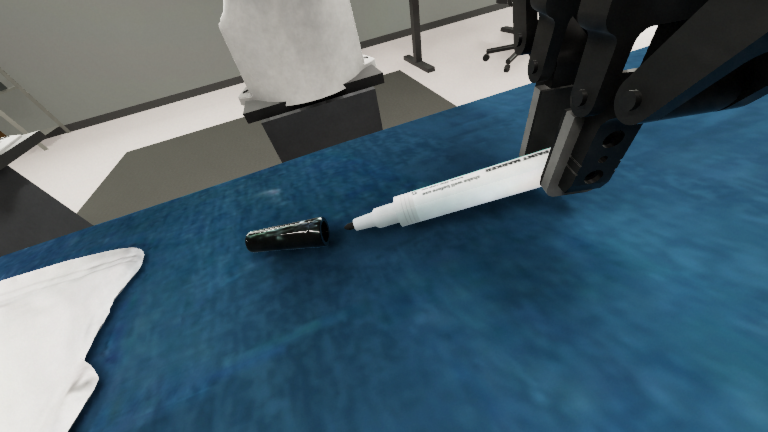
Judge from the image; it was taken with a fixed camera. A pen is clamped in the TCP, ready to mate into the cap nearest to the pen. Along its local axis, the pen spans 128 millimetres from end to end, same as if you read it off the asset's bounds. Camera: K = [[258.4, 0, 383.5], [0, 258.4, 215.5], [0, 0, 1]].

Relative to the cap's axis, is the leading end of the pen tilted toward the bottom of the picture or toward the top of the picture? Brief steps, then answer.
Leading end at (344,228)
50 mm back along its center line: (432,201)
If it were straight, that would be at (434,214)
The difference has a component of 13.3 px toward the top of the picture
At about 1.9 px/mm, that's 13.3 / 1.9 = 7.0 mm
Its back end leans asin(7.0 / 50) = 8° that way, so its leading end points toward the bottom of the picture
Final answer: Down
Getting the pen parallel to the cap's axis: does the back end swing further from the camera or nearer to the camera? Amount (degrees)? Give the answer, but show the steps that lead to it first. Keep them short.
If it were straight, the pen would be seen about 76° from end-on
It's seen about 68° from end-on
Its back end leans 76 - 68 = 8° nearer to the camera, so its leading end points further from the camera
Final answer: 8° further
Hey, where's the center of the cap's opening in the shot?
(325,231)
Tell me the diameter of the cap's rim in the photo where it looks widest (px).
21
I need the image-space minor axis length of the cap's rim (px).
7
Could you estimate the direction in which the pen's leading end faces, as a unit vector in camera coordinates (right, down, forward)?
[-0.93, 0.28, 0.22]
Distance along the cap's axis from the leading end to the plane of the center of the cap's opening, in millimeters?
10.3 mm
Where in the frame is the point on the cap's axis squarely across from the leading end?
(343,228)
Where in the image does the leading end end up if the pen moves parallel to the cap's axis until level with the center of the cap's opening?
(326,230)
